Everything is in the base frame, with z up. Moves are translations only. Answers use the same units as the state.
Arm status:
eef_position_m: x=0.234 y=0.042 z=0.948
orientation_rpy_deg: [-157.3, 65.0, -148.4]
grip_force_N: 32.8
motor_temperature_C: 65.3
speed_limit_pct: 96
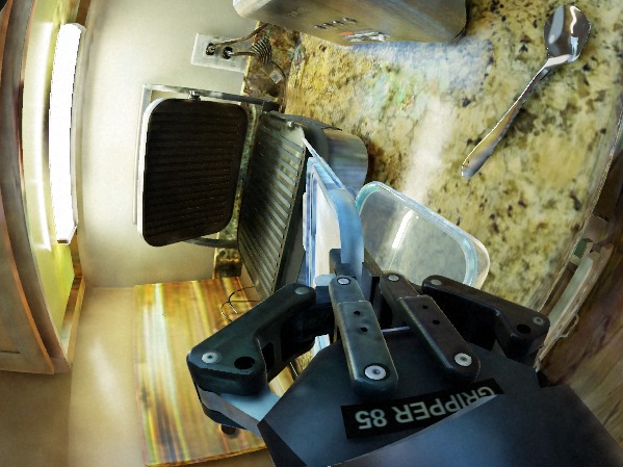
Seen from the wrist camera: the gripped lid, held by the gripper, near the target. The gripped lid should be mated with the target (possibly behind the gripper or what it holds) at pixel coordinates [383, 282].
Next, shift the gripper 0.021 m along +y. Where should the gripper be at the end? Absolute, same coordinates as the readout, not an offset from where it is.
x=0.234 y=0.063 z=0.948
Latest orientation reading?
[-157.3, 65.0, -148.4]
